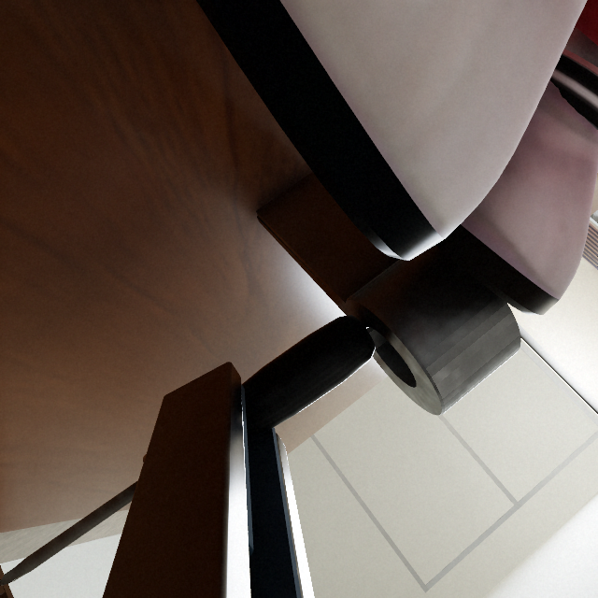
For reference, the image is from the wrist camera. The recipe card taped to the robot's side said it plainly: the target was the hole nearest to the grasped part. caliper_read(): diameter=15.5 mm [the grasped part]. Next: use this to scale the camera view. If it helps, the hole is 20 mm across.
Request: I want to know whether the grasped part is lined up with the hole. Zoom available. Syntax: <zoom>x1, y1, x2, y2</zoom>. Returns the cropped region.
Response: <zoom>200, 190, 480, 470</zoom>
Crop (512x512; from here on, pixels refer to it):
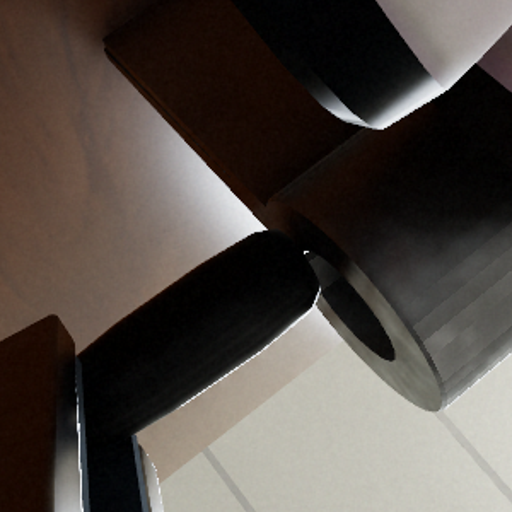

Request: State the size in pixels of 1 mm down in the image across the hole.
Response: 7.0

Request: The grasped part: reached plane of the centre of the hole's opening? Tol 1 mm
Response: yes

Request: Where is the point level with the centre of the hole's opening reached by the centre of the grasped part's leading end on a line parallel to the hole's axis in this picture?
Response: [304, 256]

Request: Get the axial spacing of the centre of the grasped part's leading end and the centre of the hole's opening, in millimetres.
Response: 0.2 mm

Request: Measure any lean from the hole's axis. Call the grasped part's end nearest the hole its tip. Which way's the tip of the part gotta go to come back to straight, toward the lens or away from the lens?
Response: Toward

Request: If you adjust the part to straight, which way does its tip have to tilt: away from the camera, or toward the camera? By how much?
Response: Toward the camera, 2 degrees

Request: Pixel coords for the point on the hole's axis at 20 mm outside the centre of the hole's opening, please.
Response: [240, 390]

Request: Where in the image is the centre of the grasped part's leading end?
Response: [303, 257]

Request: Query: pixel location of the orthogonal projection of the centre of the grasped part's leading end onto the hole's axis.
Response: [346, 306]

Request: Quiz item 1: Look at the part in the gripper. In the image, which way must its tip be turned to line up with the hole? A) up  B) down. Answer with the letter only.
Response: A

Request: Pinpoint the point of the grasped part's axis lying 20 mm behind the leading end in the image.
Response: [194, 332]

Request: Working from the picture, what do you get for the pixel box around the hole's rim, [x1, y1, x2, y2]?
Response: [302, 251, 395, 361]
